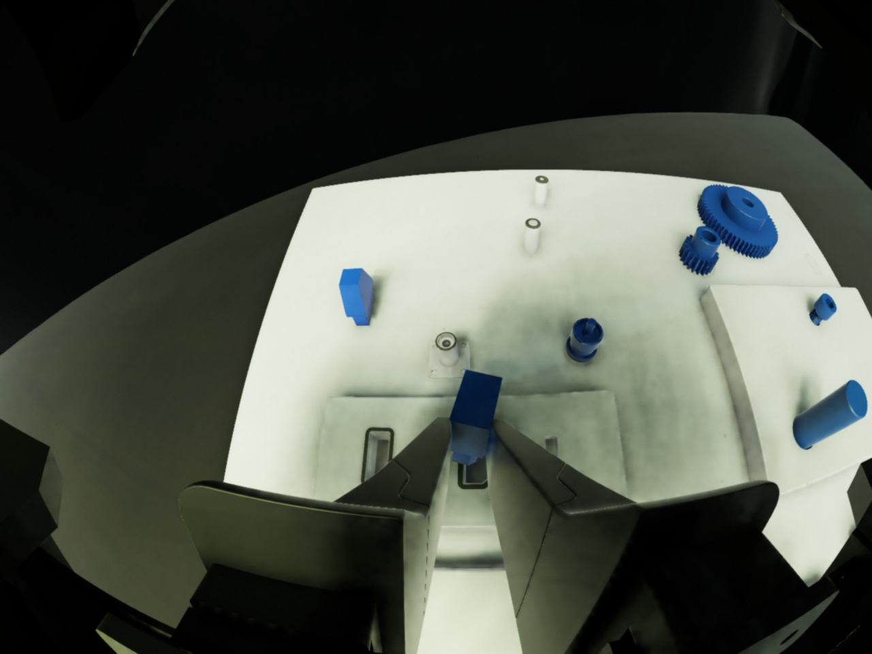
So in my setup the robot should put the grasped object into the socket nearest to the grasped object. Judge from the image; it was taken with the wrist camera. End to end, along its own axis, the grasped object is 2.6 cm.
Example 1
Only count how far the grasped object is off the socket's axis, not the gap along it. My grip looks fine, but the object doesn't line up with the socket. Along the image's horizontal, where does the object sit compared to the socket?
To the left of it.

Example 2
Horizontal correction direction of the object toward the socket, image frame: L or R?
R

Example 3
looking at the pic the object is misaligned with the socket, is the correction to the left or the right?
to the right

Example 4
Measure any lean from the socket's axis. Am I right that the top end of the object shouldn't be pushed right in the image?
Yes

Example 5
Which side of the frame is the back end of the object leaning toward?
Right

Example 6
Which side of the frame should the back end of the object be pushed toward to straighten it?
Left

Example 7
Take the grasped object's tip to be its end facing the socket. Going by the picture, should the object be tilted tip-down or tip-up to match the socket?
tip-up

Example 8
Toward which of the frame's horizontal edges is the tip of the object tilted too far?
Toward the bottom edge

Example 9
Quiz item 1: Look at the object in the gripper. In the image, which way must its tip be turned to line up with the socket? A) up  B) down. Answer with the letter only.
A

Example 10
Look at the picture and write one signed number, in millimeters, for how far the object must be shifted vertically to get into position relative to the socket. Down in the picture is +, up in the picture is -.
+4 mm

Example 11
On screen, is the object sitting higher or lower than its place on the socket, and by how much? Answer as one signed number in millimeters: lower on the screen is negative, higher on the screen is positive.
+4 mm
